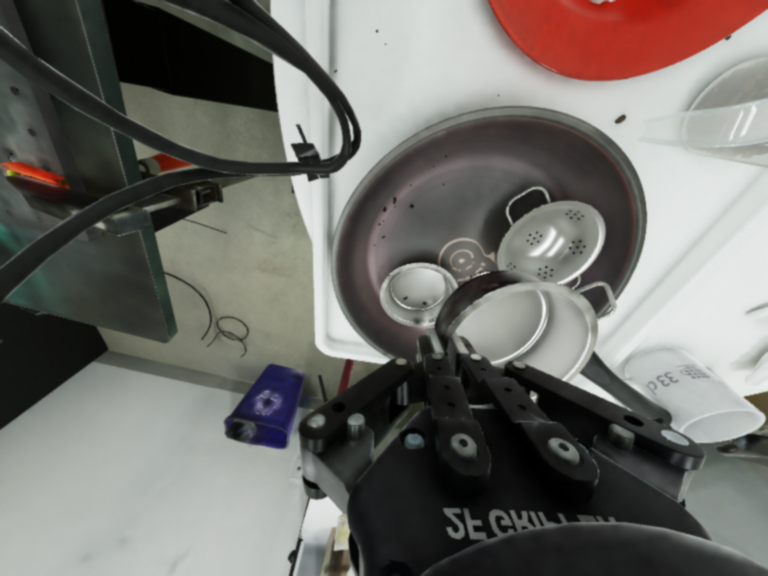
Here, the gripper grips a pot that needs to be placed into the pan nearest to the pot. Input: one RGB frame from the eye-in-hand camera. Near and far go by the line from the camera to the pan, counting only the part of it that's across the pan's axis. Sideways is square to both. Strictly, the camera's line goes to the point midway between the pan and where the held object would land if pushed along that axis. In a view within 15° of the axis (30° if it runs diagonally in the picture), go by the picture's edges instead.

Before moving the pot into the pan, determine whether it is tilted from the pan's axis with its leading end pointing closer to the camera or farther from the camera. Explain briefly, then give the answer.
If it were straight, the pot would be seen about 45° from end-on
It's seen about 41° from end-on
Its rear end leans 45 - 41 = 4° closer to the camera, so its leading end points farther from the camera
Answer: Farther
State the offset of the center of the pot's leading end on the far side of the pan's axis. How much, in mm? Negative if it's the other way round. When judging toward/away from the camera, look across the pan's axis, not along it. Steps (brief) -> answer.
Leading end at (490, 322), pan at (472, 285)
Gap along the axis ≈ 80.2 mm
Pushed straight in, it lands at (468, 271)
Its miss has a component of 14.0 px closer to the camera
Scale that way ≈ 0.78 px/mm
Offset = 14.0 / 0.78 = 17.9 mm
Answer: -17.9
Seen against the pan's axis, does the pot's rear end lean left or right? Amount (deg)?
Right, 10°
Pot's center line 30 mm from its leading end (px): (510, 347)
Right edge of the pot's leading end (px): (545, 298)
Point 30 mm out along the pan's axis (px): (479, 301)
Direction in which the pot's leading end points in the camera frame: [-0.03, -0.42, 0.91]
